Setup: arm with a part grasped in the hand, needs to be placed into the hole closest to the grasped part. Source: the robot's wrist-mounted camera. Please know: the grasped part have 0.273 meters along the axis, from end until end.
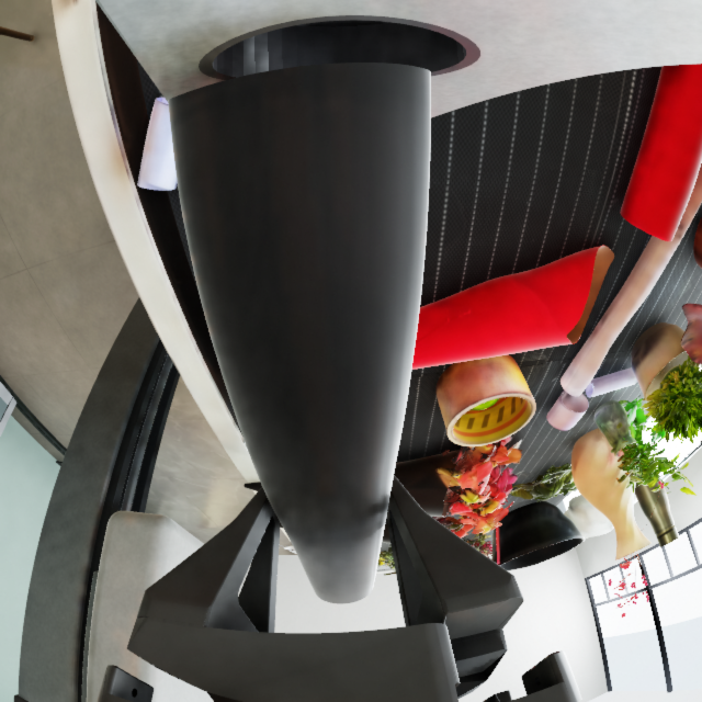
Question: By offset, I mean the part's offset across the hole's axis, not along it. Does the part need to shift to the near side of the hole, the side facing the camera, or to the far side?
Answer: far

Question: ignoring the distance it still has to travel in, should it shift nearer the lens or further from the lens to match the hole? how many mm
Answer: further from the lens, 5 mm

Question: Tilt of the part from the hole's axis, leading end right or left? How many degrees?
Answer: 0°

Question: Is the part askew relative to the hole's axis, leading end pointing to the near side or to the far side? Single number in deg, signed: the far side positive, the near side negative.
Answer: -14

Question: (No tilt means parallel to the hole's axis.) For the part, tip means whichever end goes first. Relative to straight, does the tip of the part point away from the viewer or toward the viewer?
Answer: toward
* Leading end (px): (296, 72)
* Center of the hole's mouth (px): (338, 55)
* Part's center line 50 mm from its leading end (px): (312, 317)
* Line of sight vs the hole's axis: 67°
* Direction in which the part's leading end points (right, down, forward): [-0.01, -0.78, -0.63]
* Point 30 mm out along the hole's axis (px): (345, 208)
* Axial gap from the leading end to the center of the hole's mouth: 5 mm
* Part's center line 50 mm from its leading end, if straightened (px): (313, 346)
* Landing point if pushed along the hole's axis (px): (295, 48)
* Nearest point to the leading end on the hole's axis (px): (339, 78)
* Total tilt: 14°
